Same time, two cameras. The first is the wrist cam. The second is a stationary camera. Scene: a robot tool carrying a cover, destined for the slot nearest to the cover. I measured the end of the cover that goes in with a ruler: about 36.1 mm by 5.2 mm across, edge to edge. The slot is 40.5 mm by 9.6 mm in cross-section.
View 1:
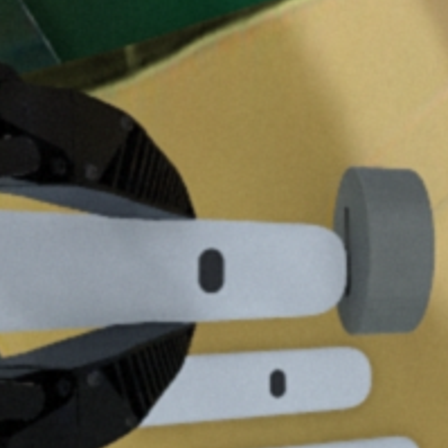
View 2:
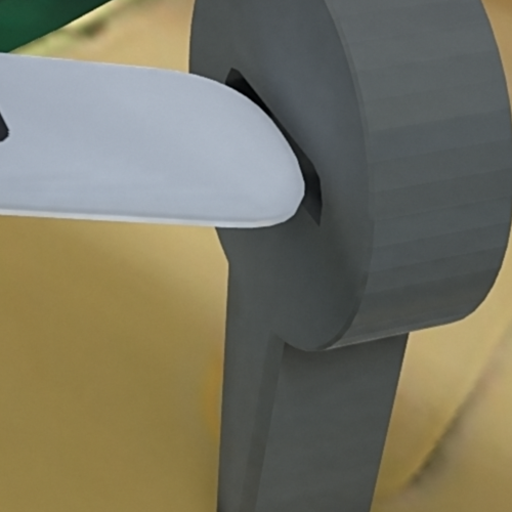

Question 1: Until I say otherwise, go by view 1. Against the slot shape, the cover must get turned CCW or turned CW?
CCW
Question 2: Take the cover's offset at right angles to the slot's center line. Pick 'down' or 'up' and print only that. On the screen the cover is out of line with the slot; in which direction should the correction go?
up
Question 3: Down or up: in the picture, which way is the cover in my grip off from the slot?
down
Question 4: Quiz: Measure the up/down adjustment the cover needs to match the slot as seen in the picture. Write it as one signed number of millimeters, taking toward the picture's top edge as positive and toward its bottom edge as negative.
+8.2 mm
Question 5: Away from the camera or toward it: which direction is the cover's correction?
Away from the camera.
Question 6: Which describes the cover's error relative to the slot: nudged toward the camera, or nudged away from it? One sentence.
It's nudged toward the camera.
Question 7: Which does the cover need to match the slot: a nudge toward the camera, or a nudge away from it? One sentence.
It needs a nudge away from the camera.
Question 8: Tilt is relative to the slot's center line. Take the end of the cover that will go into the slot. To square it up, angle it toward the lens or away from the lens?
Toward the lens
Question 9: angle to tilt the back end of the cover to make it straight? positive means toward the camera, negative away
-15°
